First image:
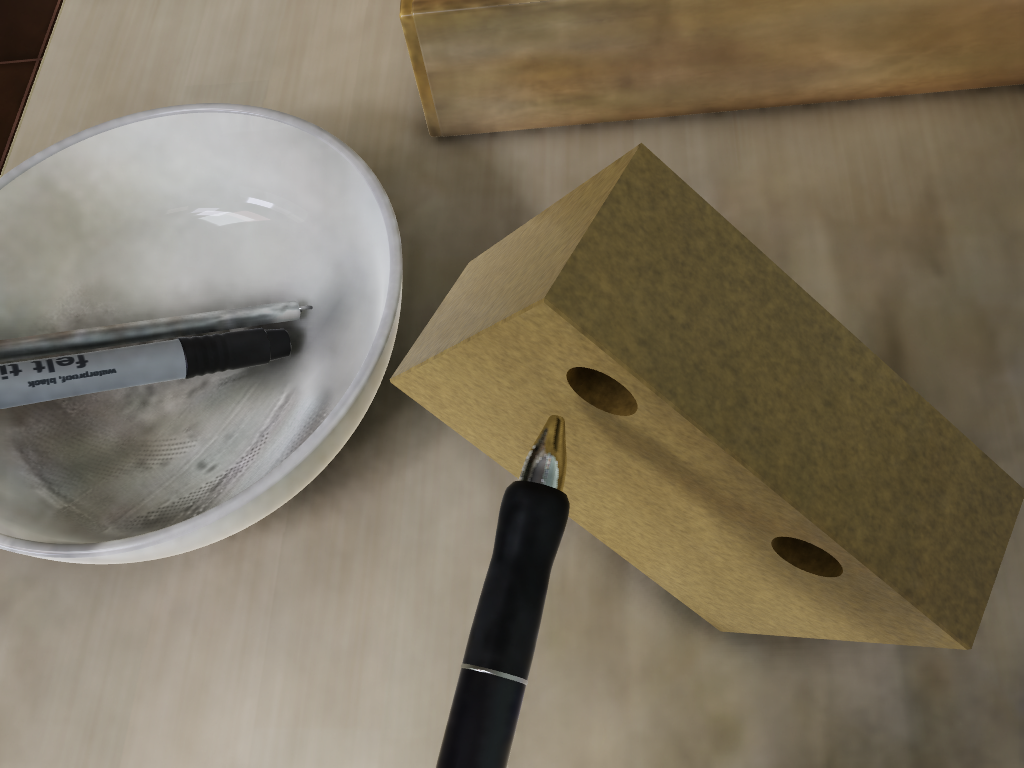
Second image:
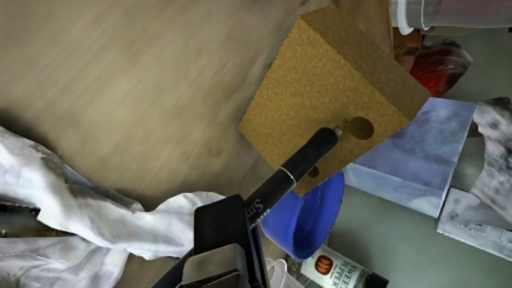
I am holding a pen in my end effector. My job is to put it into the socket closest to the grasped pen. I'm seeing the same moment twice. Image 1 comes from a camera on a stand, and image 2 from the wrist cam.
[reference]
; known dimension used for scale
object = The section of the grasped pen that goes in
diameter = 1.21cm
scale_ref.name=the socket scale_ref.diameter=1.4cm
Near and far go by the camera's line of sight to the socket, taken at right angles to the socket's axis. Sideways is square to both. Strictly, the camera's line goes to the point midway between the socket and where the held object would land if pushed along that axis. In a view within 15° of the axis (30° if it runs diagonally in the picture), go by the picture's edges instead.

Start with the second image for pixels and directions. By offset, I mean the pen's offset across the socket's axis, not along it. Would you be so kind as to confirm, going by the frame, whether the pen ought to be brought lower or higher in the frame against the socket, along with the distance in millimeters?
Lower, 8.8 mm
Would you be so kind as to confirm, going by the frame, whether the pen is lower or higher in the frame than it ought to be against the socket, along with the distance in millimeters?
Higher, 8.8 mm
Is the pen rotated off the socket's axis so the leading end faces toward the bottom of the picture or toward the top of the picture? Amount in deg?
0°
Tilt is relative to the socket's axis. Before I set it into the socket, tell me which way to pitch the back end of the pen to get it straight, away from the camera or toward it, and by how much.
Toward the camera by 16°
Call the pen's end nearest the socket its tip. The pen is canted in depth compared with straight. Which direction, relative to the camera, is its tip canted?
Toward the camera
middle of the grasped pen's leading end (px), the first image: (557, 417)
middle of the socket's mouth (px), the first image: (601, 391)
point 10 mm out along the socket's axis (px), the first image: (575, 437)
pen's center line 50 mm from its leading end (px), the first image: (489, 695)
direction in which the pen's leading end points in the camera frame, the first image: [0.24, -0.92, 0.32]
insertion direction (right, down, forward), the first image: [0.48, -0.78, 0.39]
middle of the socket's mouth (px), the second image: (360, 128)
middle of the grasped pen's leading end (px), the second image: (346, 119)
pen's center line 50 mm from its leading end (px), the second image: (281, 181)
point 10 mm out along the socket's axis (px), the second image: (352, 137)
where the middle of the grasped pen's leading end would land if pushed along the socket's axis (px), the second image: (350, 115)
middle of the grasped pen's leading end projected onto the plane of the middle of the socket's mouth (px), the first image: (570, 394)
